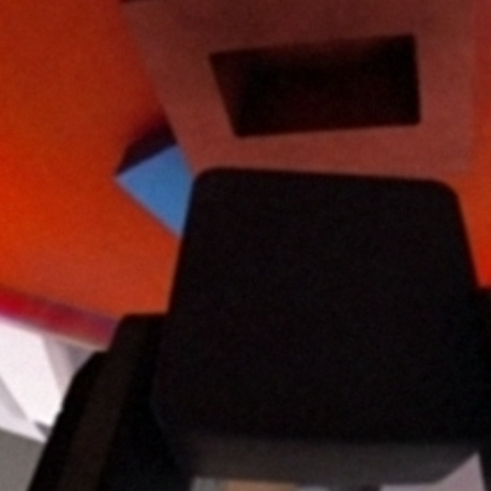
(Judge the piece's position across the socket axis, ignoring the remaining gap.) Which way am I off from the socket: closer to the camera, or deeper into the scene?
Deeper into the scene.
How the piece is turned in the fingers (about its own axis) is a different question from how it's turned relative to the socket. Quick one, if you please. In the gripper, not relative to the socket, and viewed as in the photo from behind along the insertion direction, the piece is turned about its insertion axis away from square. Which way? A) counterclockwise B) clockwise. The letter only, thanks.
B
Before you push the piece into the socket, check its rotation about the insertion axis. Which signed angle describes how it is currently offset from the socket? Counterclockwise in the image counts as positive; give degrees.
-14.7°
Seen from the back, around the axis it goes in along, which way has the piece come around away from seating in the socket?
Clockwise
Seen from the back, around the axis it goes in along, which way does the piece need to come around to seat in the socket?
Counterclockwise
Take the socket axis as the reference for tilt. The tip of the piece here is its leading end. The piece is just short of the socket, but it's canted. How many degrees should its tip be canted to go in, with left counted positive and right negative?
-4.9°
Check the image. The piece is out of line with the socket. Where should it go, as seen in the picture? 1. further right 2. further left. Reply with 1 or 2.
2
